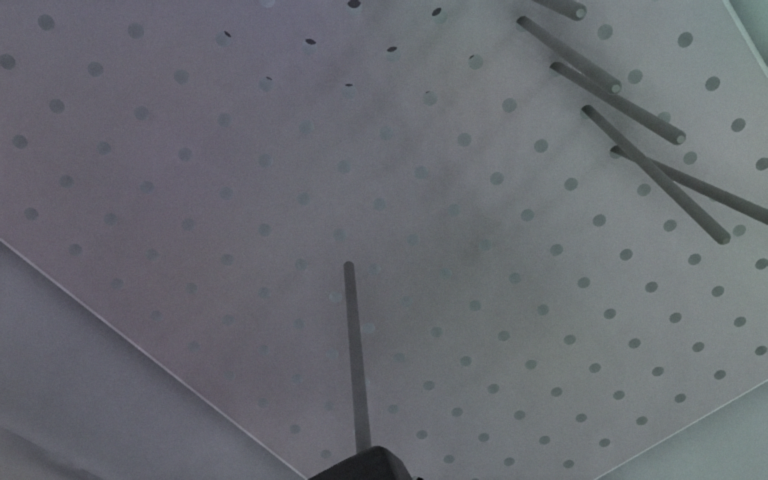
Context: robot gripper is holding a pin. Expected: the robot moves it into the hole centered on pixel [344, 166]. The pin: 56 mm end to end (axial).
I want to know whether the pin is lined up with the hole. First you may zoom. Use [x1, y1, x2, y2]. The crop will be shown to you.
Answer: [240, 90, 500, 350]
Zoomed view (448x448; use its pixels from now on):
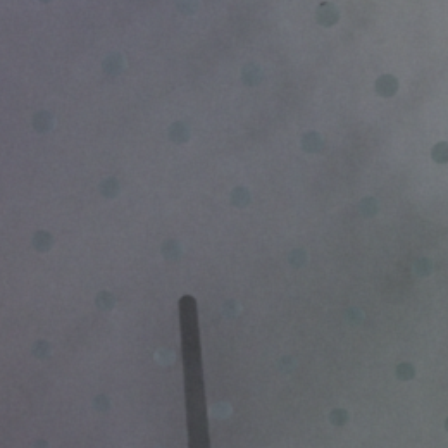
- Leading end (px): [187, 300]
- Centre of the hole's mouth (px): [179, 132]
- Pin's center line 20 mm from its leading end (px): [197, 424]
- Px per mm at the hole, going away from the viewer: 9.0
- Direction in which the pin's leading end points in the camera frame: [-0.09, -0.45, 0.89]
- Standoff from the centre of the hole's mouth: 20.6 mm
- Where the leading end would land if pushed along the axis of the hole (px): [186, 207]
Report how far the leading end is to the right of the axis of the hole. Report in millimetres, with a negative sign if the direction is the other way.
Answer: 0.8
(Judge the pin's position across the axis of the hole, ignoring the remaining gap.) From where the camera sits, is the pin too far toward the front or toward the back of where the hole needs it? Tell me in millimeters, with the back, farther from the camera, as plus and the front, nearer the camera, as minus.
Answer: +8.6 mm
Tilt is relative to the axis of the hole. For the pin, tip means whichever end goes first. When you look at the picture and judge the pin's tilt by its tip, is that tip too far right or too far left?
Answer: The tip is too far left.
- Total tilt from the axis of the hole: 2 degrees
